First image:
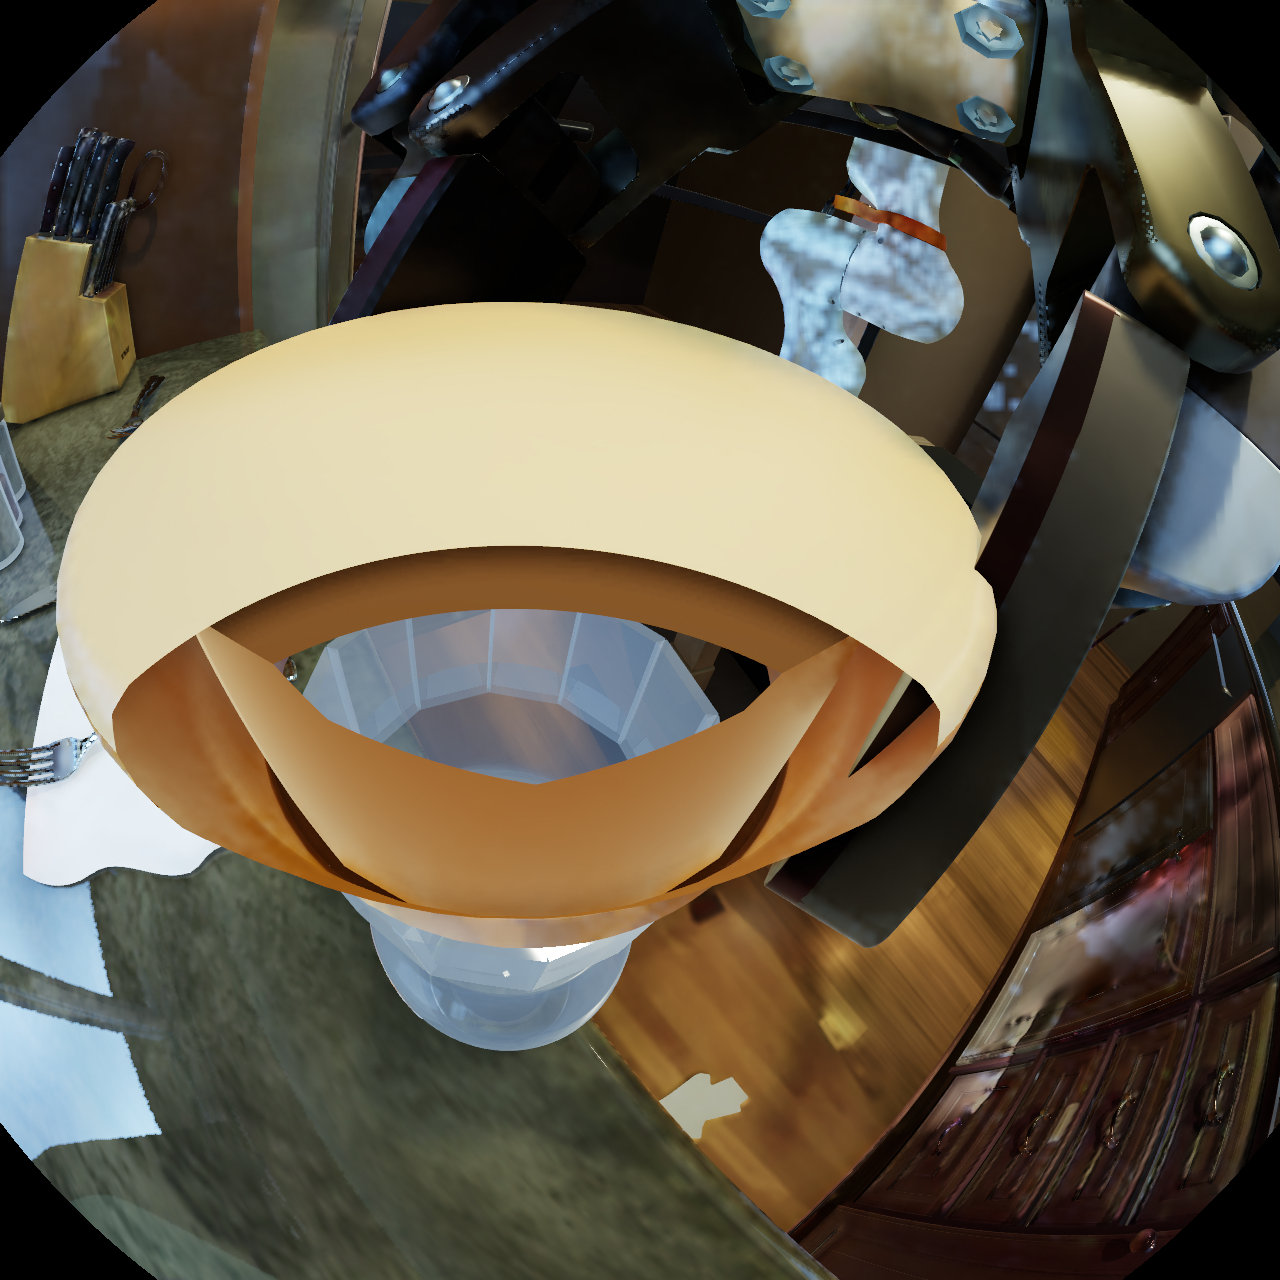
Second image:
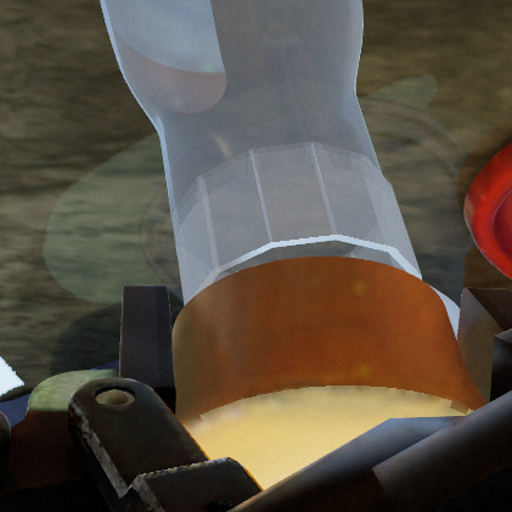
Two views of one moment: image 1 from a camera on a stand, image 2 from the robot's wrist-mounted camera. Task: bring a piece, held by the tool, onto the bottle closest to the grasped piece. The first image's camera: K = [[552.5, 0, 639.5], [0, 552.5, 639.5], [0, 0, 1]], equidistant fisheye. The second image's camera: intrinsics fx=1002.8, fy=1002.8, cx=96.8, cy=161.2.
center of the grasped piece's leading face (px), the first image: (526, 669)
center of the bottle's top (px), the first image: (513, 727)
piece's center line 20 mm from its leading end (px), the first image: (536, 443)
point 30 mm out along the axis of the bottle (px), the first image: (560, 403)
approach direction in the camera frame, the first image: [-0.24, 0.67, 0.70]
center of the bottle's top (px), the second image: (302, 307)
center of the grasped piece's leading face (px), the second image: (307, 334)
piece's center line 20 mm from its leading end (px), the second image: (322, 447)
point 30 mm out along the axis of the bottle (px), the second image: (340, 472)
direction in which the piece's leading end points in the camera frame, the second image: [0.03, -0.76, 0.66]
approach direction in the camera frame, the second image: [-0.05, -0.74, 0.67]
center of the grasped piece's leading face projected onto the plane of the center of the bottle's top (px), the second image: (300, 302)
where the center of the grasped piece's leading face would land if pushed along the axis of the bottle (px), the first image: (521, 713)
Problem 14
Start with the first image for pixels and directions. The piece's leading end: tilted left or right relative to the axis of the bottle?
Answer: right
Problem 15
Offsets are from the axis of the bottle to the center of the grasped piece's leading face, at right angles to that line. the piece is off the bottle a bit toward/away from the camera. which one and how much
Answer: away, 2 mm
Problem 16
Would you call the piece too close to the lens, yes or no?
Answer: No
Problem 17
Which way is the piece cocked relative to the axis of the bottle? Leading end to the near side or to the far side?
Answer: near side
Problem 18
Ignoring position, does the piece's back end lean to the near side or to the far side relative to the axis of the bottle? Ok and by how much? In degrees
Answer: far side, 2°
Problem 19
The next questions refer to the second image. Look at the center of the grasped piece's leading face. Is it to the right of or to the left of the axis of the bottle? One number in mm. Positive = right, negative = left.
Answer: 0
